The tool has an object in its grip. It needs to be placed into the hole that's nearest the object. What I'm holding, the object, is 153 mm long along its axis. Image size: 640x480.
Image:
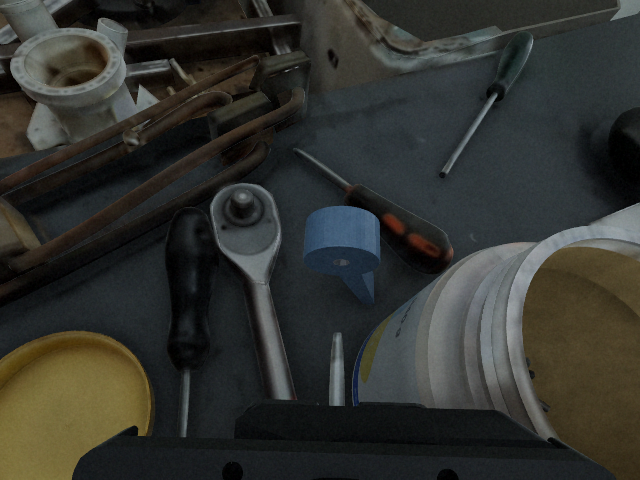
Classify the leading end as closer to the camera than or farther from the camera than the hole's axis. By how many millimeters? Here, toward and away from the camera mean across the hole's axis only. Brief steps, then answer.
Leading end at (337, 332), hole at (341, 262)
Gap along the axis ≈ 34.6 mm
Pushed straight in, it lands at (339, 263)
Its miss has a component of 1.5 px farther from the camera
Scale that way ≈ 0.76 px/mm
Offset = 1.5 / 0.76 = 2.0 mm
So: farther, 2.0 mm

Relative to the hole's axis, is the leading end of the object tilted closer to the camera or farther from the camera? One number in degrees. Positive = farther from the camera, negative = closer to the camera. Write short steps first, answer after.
If it were straight, the object would be seen about 78° from end-on
It's seen about 87° from end-on
Its rear end leans 87 - 78 = 9° farther from the camera, so its leading end points closer to the camera
So: -9

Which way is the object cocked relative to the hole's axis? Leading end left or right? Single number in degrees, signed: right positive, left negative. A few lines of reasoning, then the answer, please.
Leading end at (337, 332)
20 mm back along its center line: (337, 377)
If it were straight, that would be at (336, 377)
The difference has a component of 0.9 px right
At about 2.23 px/mm, that's 0.9 / 2.23 = 0.4 mm
Its rear end leans asin(0.4 / 20) = 1° that way, so its leading end points left
So: -1

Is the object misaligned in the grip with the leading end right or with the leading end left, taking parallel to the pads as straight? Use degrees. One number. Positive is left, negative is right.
0
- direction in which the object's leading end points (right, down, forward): [0.03, -0.96, 0.29]
